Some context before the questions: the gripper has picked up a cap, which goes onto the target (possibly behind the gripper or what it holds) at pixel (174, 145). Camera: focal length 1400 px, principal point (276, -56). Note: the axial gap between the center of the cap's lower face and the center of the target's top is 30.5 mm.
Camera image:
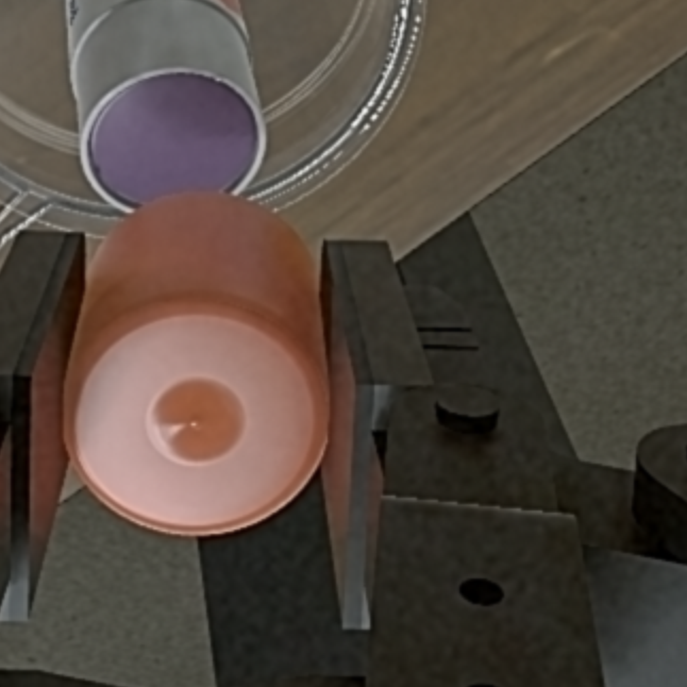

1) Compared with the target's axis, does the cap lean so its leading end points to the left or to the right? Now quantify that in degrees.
Right, 6 deg

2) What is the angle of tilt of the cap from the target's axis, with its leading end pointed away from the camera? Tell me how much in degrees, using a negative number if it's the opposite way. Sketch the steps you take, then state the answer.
Leading end at (203, 300)
20 mm back along its center line: (197, 395)
If it were straight, that would be at (225, 433)
The difference has a component of 37.1 px nearer to the camera
At about 7.09 px/mm, that's 37.1 / 7.09 = 5.2 mm
Its back end leans asin(5.2 / 20) = 15° that way, so its leading end points further from the camera
Answer: 15

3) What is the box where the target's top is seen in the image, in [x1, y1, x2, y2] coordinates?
[80, 67, 266, 219]

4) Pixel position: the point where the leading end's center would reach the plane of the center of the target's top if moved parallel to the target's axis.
(177, 144)

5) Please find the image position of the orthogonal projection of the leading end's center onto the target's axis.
(199, 301)
